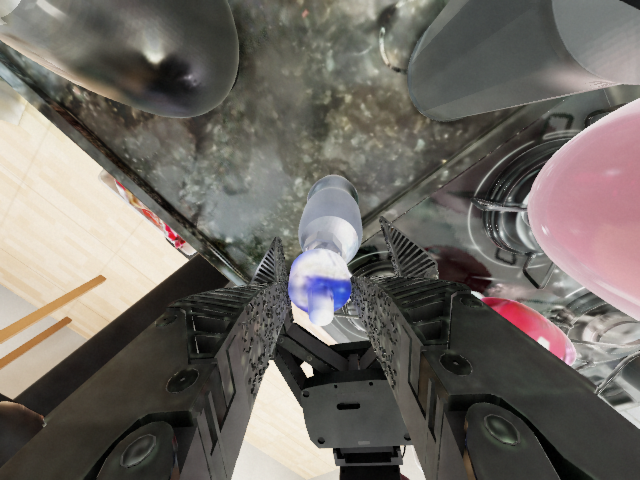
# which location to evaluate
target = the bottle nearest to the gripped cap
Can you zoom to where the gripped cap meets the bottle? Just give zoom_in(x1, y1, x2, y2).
zoom_in(260, 230, 380, 350)
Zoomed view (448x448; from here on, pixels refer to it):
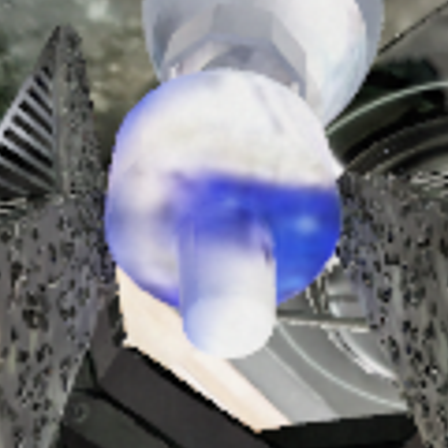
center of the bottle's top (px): (231, 101)
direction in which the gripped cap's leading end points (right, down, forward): [-0.03, -0.43, 0.90]
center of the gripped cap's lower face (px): (221, 161)
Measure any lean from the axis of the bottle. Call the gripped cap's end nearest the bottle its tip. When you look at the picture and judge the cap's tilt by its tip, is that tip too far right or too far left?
The tip is too far left.
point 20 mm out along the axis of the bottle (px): (222, 170)
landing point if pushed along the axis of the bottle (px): (229, 103)
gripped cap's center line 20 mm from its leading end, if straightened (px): (208, 252)
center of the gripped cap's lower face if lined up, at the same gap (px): (223, 160)
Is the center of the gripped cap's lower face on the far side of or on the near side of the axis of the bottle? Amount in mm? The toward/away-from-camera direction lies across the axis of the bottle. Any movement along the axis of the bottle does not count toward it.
0 mm
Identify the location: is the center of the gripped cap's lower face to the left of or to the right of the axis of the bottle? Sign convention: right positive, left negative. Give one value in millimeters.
0
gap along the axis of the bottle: 17 mm
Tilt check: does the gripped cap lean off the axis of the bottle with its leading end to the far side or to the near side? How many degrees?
2° to the near side
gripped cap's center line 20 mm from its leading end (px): (225, 257)
